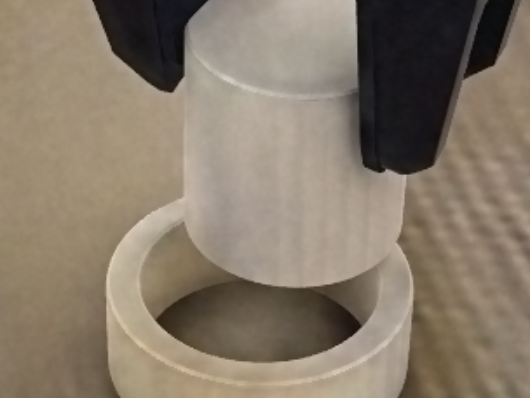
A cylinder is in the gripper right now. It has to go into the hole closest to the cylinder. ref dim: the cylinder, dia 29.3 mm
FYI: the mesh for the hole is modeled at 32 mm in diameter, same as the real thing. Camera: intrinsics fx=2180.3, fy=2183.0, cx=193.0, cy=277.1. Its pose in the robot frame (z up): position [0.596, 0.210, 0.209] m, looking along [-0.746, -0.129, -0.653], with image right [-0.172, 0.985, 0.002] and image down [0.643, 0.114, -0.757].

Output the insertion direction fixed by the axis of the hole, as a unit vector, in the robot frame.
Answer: [0.00, 0.00, -1.00]

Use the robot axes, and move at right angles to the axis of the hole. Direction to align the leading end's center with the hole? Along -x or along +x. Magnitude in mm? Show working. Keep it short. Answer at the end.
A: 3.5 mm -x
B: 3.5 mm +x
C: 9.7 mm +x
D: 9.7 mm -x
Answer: Move right ≈ -4.1 mm, along [-0.12, 0.99, 0.00]
Move to the far side ≈ -3.0 mm, along [-0.99, -0.12, 0.00]
x: -4.1 × -0.12 + -3.0 × -0.99 = 3.5 mm
So: B

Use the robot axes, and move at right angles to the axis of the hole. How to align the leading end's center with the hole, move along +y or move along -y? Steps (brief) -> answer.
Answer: Move right ≈ -4.1 mm, along [-0.12, 0.99, 0.00]
Move to the far side ≈ -3.0 mm, along [-0.99, -0.12, 0.00]
y: -4.1 × 0.99 + -3.0 × -0.12 = -3.7 mm
So: -y

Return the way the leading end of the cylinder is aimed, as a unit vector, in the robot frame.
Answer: [-0.01, 0.00, -1.00]

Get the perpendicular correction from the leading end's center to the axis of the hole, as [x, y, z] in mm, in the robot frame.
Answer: [3.5, -3.7, 0.0]

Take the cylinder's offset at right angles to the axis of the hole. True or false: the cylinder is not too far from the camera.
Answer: False

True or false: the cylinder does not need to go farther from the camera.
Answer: True

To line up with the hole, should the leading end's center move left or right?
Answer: left

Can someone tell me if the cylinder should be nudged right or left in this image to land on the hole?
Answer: It should be nudged left.

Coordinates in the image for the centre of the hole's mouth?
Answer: (259, 277)

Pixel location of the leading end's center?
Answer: (292, 216)

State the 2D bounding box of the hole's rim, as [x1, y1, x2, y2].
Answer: [138, 201, 380, 360]

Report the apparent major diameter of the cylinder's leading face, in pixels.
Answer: 218

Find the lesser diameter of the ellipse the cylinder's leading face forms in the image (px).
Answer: 139

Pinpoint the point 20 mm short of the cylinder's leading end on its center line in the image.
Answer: (298, 96)

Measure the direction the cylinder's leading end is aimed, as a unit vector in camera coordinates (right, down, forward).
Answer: [-0.01, 0.75, 0.66]

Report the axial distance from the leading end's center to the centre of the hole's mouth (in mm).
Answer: 8.5

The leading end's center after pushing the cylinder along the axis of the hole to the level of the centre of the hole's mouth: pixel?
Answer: (290, 264)

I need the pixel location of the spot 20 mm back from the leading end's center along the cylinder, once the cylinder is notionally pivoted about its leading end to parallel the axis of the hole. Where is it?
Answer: (297, 95)
